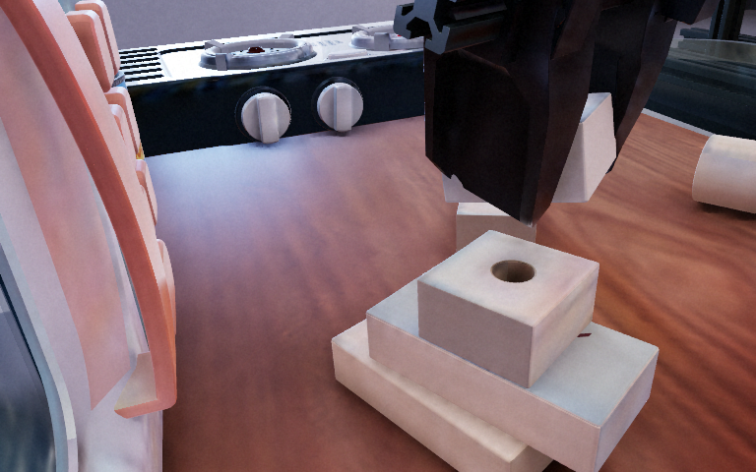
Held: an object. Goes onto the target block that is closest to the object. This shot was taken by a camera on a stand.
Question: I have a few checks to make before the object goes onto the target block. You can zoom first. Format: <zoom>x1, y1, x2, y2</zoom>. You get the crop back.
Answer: <zoom>250, 0, 650, 400</zoom>
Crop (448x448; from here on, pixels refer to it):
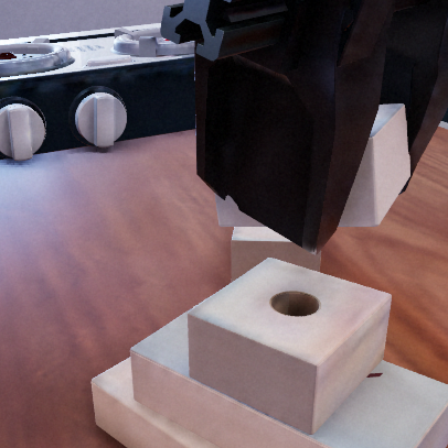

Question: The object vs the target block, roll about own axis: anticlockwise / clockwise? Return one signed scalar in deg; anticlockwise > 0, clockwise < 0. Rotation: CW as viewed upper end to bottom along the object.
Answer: 12

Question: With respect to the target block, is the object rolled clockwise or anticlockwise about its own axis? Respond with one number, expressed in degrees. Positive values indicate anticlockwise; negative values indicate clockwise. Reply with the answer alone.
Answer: 12

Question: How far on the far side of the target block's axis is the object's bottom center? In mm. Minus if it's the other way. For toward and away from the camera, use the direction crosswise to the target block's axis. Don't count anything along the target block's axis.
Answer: 9.2

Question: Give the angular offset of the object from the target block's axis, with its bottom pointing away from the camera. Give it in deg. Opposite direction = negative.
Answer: -5

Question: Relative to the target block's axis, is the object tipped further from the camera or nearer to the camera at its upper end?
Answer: further

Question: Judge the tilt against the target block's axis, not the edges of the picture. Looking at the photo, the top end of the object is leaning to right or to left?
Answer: left

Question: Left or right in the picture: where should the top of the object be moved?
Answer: Right

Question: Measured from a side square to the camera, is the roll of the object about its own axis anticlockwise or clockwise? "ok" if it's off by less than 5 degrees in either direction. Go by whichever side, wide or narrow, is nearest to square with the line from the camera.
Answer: clockwise
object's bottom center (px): x=317, y=201
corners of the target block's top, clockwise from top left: x=185, y=312, x=269, y=255, x=394, y=293, x=318, y=365
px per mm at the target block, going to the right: 5.2
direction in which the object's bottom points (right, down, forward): [0.18, 0.92, 0.34]
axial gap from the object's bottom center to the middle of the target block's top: 18.2 mm
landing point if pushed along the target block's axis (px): x=312, y=282
